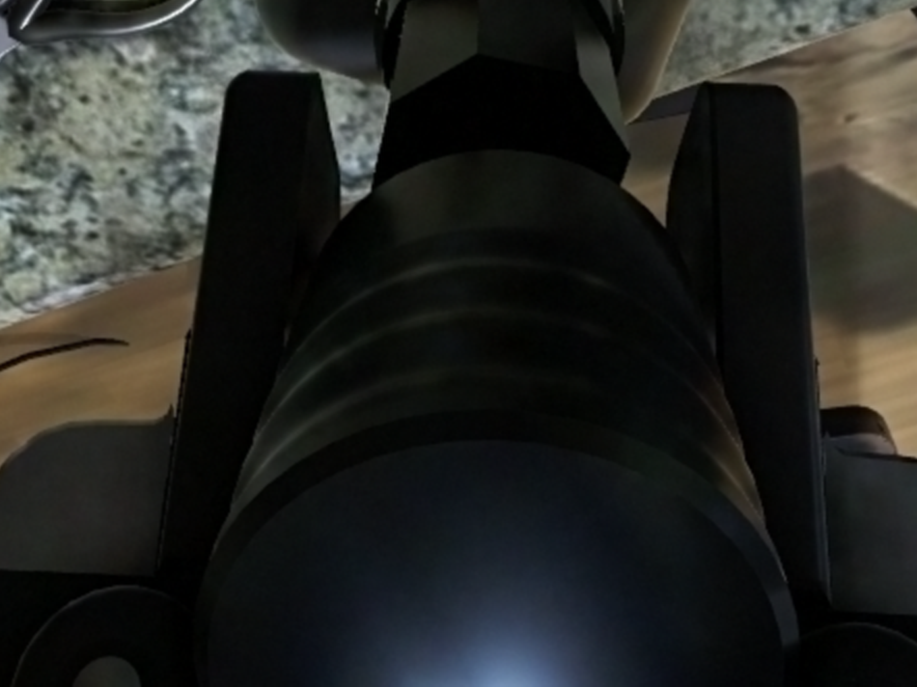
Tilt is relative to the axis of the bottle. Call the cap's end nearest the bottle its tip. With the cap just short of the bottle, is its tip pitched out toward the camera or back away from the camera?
Back away from the camera
